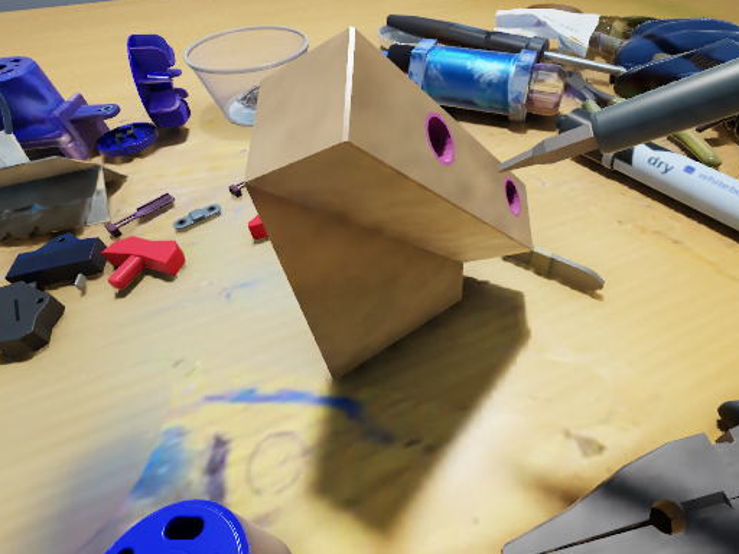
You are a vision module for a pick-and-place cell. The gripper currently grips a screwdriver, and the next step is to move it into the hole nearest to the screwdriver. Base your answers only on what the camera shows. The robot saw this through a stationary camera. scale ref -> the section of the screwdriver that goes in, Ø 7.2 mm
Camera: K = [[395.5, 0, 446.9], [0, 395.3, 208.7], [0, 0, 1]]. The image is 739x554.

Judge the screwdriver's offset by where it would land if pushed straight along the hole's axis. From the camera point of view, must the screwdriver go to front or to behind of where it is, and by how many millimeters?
To behind, 4 mm
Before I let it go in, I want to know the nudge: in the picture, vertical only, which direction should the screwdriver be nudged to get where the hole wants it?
Up
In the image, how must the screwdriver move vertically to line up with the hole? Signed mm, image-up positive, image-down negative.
+9 mm
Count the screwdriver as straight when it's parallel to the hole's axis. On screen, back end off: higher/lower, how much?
Higher, 2.4°
